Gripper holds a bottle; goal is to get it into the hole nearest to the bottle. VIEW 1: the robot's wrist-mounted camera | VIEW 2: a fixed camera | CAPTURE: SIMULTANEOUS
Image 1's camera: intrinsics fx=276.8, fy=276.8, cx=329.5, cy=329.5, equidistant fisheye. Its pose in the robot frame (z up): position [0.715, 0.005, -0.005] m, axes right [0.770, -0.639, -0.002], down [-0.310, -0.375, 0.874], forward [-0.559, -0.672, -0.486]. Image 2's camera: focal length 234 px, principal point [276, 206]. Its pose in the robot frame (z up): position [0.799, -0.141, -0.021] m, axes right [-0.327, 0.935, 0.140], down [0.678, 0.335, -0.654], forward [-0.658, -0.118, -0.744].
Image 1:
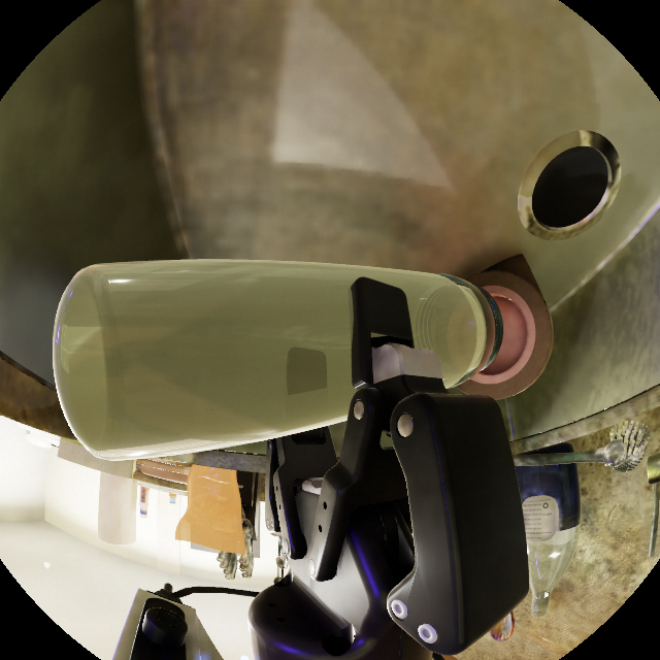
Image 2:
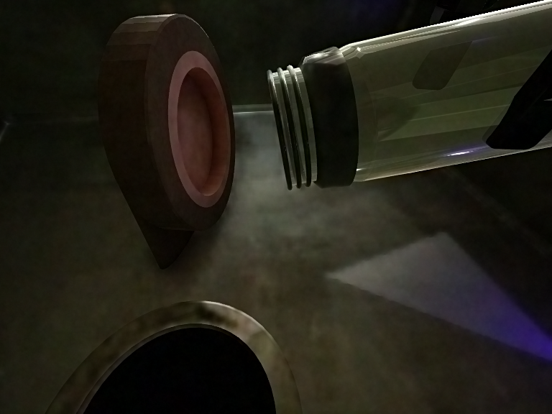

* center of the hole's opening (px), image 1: [488, 333]
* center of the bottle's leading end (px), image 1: [463, 328]
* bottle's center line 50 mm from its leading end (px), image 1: [416, 333]
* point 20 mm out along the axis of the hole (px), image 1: [480, 331]
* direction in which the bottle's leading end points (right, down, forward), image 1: [0.86, -0.06, 0.50]
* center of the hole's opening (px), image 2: [208, 136]
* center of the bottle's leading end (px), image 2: [277, 134]
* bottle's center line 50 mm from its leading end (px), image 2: [369, 116]
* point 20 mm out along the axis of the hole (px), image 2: [244, 136]
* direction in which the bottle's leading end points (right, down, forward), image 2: [-0.98, 0.18, 0.06]
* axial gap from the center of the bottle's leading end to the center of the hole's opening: 0.0369 m
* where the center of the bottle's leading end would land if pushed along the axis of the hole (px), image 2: [212, 134]
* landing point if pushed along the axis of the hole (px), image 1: [481, 333]

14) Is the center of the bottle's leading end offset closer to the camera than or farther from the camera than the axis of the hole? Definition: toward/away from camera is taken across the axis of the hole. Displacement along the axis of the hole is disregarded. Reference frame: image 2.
farther

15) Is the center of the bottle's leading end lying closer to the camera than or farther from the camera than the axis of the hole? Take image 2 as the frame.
farther

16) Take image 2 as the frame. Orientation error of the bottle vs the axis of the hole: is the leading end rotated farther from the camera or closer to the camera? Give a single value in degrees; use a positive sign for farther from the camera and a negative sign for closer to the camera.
-6

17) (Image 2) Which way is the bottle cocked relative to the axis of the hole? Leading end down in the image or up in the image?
down

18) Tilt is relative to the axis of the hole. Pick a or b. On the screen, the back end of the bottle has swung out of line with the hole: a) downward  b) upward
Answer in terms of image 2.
b

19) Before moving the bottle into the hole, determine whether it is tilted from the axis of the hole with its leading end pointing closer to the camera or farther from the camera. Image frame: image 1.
closer
